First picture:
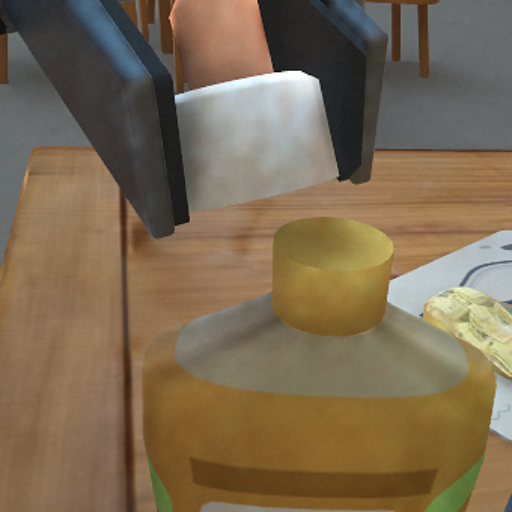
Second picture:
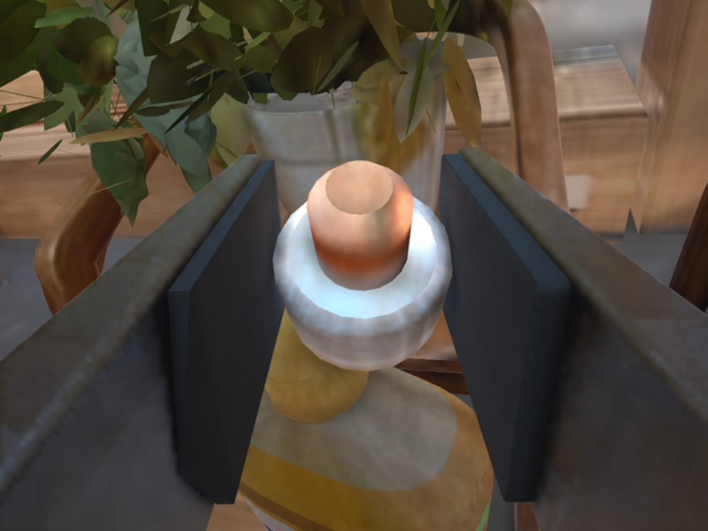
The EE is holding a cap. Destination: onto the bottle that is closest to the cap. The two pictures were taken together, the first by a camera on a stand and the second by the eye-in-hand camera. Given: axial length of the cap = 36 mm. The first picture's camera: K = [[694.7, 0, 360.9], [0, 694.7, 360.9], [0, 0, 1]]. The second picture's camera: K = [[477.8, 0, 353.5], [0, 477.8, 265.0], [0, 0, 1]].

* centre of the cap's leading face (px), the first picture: (259, 192)
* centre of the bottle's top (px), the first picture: (333, 242)
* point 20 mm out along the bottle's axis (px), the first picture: (342, 146)
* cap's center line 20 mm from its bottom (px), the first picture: (231, 81)
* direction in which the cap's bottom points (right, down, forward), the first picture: [0.21, 0.92, 0.32]
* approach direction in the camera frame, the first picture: [-0.10, 0.81, 0.57]
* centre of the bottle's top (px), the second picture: (303, 335)
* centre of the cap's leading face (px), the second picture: (364, 296)
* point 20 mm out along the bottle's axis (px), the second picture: (279, 268)
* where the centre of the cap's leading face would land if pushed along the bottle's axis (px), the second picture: (372, 334)
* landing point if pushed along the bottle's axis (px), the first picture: (258, 248)
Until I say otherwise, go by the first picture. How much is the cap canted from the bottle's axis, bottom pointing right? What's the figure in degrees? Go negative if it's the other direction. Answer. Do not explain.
16
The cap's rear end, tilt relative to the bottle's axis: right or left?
left
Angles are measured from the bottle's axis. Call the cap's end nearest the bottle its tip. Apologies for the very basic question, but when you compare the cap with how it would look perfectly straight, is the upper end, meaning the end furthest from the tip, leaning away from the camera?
Yes
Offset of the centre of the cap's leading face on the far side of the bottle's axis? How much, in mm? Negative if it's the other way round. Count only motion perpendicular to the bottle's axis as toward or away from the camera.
-5
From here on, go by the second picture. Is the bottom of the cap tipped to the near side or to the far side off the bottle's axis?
far side
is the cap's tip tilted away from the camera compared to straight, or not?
yes
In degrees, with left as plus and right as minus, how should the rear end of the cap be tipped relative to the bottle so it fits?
+2°
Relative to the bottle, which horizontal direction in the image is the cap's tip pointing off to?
Left
